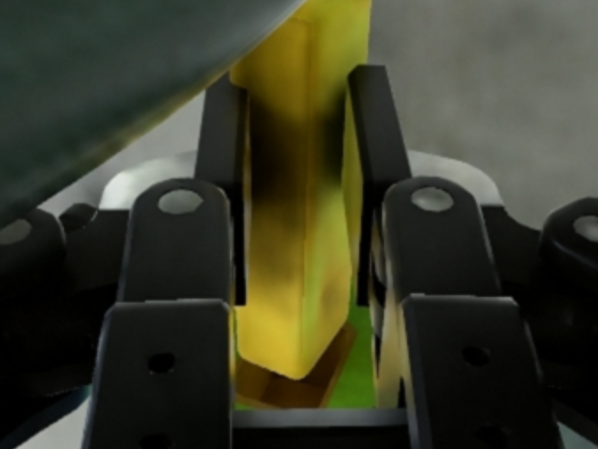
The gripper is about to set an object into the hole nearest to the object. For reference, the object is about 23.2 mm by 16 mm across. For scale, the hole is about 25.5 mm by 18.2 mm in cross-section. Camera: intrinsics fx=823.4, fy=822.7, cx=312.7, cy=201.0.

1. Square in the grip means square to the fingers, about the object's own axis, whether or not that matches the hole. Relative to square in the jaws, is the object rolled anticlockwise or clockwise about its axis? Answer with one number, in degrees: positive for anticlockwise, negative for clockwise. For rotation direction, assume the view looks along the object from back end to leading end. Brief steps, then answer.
Across its leading end, its midline runs from (261, 327) to (326, 351)
Square in the fingers, that would run from (257, 339) to (330, 339)
So it's rolled about 29° clockwise
Answer: -29
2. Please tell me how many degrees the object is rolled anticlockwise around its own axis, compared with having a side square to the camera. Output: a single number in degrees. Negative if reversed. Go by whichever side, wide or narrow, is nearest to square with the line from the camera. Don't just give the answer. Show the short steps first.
Across its leading end, its midline runs from (261, 327) to (326, 351)
Square to the camera, that would run from (257, 338) to (330, 340)
So it's rolled about 27° clockwise
Answer: -27
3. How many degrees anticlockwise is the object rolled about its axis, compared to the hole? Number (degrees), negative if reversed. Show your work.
Across its leading end, its midline runs from (261, 327) to (326, 351)
Matched to the hole, that would run from (259, 330) to (328, 348)
So it's rolled about 8° clockwise
Answer: -8
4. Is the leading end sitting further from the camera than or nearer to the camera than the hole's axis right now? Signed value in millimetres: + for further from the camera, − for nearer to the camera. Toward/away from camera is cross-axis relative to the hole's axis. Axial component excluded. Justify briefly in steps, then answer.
Leading end at (293, 339), hole at (292, 359)
Gap along the axis ≈ 2.7 mm
Pushed straight in, it lands at (293, 348)
Its miss has a component of 10.5 px further from the camera
Scale that way ≈ 3.55 px/mm
Offset = 10.5 / 3.55 = 3.0 mm
Answer: 3.0
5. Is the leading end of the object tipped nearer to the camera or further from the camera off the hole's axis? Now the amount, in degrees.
2° nearer
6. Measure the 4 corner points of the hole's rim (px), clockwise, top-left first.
(273, 308), (353, 329), (314, 417), (225, 392)
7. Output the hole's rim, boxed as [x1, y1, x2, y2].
[225, 308, 353, 417]
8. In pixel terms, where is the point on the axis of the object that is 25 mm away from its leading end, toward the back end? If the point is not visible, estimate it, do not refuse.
(296, 241)
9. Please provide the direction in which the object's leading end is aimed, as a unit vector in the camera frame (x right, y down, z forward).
[-0.03, 0.83, 0.55]
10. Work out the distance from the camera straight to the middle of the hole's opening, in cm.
17.1 cm
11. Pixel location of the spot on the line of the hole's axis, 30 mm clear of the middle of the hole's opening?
(295, 243)
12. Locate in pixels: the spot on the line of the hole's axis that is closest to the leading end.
(292, 350)
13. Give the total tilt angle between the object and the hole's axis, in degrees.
2
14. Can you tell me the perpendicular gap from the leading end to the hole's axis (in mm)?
3.0
